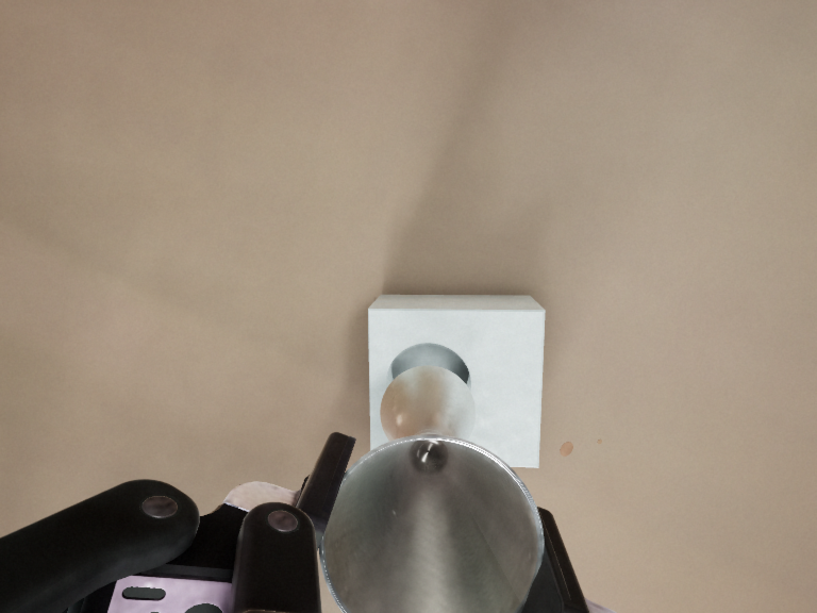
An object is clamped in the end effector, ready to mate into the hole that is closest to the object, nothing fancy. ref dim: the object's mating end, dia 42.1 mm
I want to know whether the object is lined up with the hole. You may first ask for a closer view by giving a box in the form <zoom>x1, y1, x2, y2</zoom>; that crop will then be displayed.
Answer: <zoom>190, 190, 610, 610</zoom>
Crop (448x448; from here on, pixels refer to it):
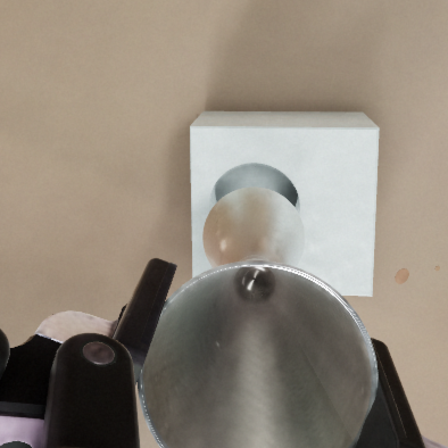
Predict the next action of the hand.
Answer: Tilt the object's rear end 8° away from the camera, pivoting on its leading end. Shift the object 1.4 mm left and 1.1 mm toward the camera. Then slide it straight in.
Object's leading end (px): [253, 237]
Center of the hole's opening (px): [254, 207]
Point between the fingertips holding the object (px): [254, 328]
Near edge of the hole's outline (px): [259, 163]
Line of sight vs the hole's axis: 19°
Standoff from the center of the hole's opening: 35.1 mm
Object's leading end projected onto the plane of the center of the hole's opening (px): [256, 209]
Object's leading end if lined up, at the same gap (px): [250, 234]
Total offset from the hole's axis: 1.8 mm
